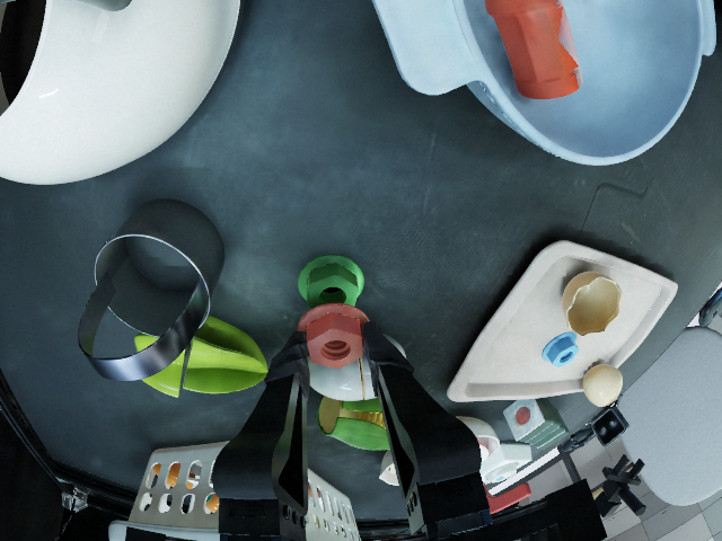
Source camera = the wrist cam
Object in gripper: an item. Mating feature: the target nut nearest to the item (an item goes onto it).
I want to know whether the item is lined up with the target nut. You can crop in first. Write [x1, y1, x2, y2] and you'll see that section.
[250, 260, 390, 400]
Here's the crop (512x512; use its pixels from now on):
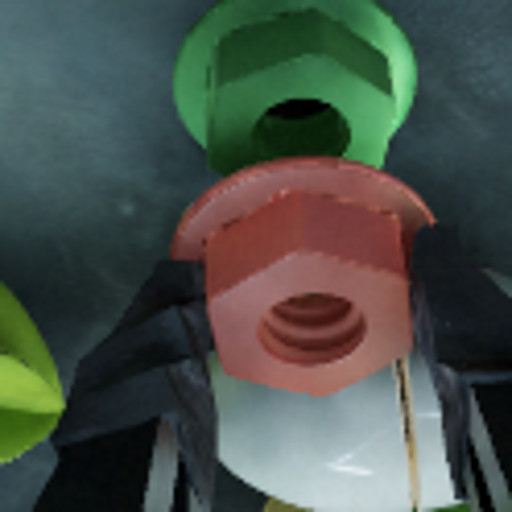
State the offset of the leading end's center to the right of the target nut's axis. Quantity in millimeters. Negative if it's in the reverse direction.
-1
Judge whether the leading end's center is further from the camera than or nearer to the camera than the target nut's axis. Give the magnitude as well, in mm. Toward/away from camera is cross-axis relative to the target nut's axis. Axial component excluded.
8 mm further
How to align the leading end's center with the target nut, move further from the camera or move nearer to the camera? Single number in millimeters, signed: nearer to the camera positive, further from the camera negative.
8
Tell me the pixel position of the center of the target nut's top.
(301, 137)
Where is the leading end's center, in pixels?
(305, 254)
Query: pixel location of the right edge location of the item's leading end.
(438, 240)
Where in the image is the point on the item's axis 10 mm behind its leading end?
(310, 311)
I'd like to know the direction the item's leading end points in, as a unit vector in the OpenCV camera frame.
[-0.13, -0.57, 0.81]
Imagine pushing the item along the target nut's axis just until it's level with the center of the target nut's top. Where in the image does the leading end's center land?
(297, 182)
